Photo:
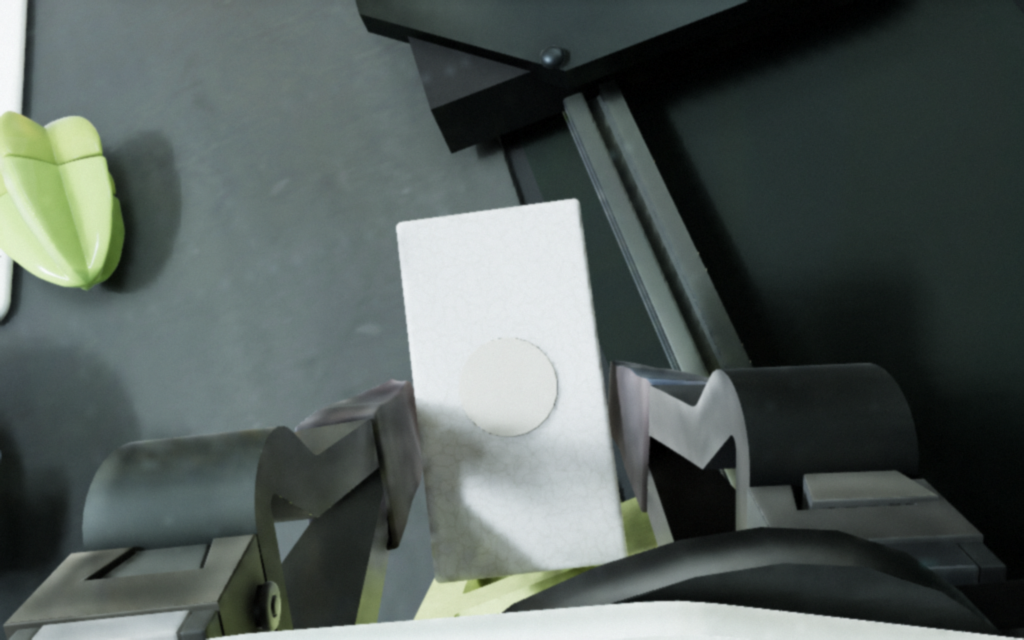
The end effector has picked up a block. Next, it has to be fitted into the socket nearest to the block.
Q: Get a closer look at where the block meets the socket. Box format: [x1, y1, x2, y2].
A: [150, 70, 720, 640]
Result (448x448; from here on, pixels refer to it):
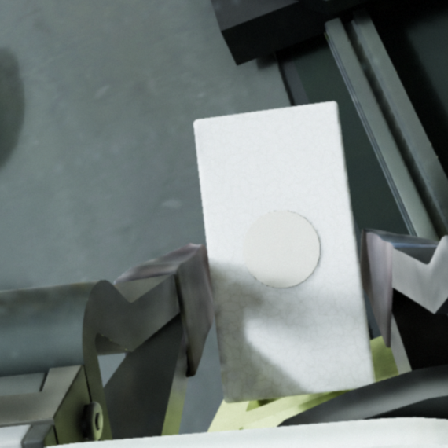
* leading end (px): [301, 387]
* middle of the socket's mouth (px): [303, 416]
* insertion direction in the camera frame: [0.37, 0.93, -0.03]
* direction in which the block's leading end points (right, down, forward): [0.12, 0.99, -0.11]
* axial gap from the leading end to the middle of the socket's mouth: 6.0 mm
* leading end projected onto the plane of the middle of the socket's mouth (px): [310, 410]
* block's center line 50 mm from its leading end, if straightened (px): [227, 203]
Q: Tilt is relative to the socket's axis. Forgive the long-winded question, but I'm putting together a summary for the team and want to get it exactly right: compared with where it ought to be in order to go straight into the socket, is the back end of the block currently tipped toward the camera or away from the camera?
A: Away
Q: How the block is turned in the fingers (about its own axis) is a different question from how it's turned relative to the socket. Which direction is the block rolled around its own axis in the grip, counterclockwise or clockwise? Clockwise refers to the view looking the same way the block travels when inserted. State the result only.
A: clockwise
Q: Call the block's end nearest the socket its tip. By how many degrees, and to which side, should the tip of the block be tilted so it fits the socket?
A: 15° to the right
